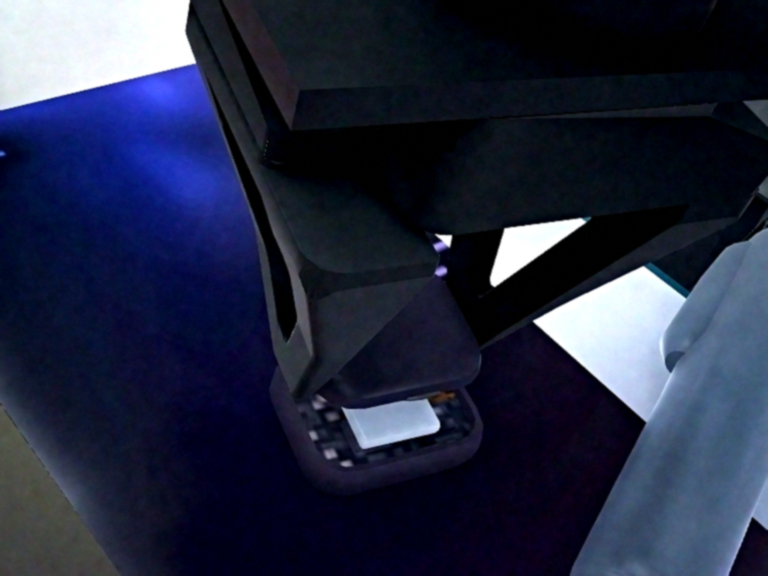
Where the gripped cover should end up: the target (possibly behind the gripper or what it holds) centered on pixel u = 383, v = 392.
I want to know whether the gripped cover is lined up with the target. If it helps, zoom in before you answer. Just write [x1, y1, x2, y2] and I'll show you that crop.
[250, 190, 560, 500]
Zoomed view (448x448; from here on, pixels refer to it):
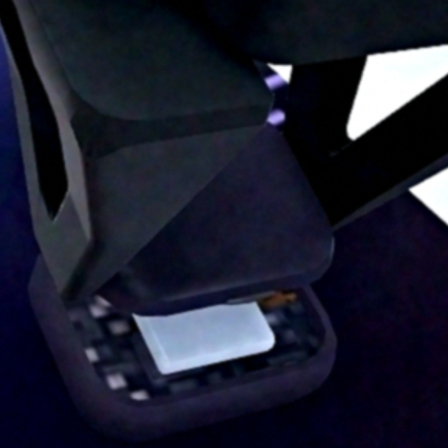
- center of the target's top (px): (192, 292)
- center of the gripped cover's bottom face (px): (189, 210)
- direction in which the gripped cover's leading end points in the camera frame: [-0.26, 0.63, 0.73]
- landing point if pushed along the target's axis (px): (177, 250)
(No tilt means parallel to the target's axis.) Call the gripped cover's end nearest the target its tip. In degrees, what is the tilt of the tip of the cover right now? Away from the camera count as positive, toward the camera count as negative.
+5°
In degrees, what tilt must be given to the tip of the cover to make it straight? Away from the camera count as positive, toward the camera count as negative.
-5°
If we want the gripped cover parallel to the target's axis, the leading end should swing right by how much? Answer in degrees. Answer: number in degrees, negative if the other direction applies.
4
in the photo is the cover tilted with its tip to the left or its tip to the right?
left
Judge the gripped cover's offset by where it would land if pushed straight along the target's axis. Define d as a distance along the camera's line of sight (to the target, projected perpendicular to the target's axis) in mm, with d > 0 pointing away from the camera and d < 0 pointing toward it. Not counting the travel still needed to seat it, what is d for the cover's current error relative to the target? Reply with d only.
7.6
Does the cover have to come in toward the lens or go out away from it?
in
